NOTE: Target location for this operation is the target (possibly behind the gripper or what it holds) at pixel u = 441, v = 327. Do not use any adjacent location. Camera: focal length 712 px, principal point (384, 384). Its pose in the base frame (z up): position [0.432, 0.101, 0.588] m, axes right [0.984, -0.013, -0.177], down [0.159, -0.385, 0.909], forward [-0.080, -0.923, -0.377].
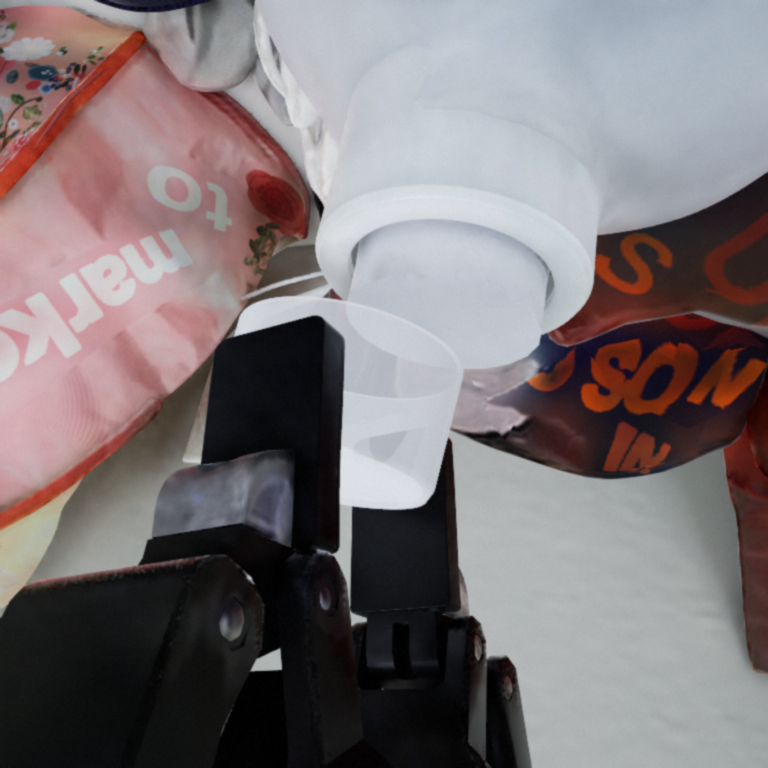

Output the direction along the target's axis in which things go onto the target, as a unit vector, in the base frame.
[0.00, 0.00, -1.00]

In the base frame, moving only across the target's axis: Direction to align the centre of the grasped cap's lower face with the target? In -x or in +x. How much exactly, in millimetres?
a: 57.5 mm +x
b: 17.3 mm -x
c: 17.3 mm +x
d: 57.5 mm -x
c

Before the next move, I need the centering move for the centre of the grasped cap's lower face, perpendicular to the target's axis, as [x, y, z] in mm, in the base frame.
[17.3, -0.5, 0.0]

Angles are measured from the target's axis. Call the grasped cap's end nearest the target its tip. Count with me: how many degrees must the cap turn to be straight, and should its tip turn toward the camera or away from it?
2 degrees, away from the camera.

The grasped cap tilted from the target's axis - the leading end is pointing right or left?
right
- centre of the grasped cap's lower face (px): (350, 353)
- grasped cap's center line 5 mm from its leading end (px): (344, 376)
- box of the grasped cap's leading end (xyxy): [239, 296, 463, 398]
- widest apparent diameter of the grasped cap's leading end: 231 px
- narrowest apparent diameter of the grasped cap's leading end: 87 px

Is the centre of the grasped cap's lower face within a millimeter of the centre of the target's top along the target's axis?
no
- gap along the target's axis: 9.2 mm
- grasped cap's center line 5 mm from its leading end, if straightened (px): (345, 376)
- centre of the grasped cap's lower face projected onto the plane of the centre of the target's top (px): (359, 314)
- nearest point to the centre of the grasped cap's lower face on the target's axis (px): (435, 368)
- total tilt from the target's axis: 3 degrees
